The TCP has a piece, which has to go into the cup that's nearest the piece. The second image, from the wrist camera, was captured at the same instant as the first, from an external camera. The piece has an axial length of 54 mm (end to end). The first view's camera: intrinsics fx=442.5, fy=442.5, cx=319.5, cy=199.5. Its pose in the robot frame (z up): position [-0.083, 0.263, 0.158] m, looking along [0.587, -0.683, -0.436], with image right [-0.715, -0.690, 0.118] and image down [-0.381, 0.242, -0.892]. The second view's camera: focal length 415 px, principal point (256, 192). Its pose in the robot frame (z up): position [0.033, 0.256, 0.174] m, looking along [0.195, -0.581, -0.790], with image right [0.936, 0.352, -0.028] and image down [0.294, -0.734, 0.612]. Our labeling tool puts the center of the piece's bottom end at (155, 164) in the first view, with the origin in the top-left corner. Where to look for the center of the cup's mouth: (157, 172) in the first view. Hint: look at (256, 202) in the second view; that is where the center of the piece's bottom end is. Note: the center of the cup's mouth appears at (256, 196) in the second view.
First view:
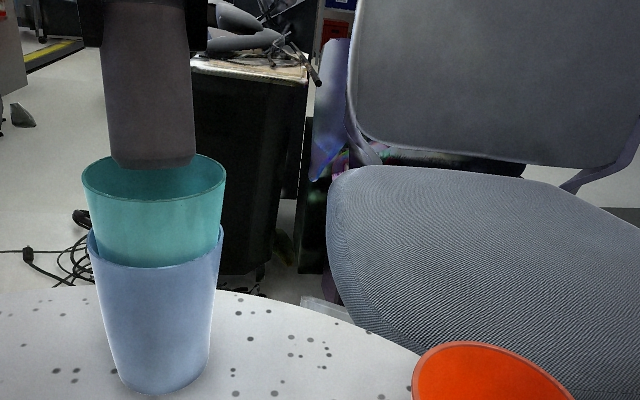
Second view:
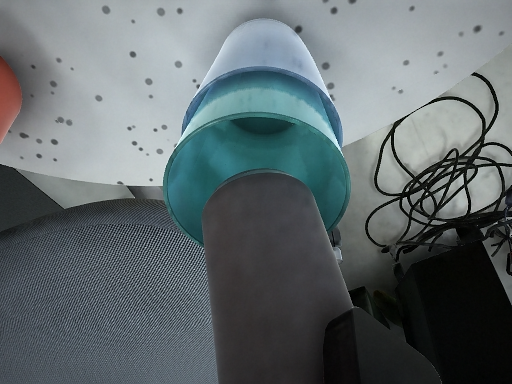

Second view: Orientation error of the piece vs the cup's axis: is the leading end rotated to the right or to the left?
left

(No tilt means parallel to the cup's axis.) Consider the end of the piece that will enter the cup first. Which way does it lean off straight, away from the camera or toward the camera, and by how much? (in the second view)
Toward the camera, 9°

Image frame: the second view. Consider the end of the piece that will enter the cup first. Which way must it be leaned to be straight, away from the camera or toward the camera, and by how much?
Away from the camera, 9°

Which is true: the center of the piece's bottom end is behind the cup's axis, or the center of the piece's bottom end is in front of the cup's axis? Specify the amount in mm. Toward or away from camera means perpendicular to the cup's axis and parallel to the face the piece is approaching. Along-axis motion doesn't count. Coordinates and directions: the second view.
0.6 mm in front
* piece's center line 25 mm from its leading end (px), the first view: (149, 91)
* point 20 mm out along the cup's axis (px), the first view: (154, 117)
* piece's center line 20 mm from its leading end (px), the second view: (271, 271)
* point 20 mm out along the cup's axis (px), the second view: (254, 253)
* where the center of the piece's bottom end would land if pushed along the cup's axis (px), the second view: (256, 195)
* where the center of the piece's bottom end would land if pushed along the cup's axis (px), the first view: (156, 173)

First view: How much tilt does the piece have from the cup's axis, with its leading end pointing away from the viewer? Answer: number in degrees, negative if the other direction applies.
-14

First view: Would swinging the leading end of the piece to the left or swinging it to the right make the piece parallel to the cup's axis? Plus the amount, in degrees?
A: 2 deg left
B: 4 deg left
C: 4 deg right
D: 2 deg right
A
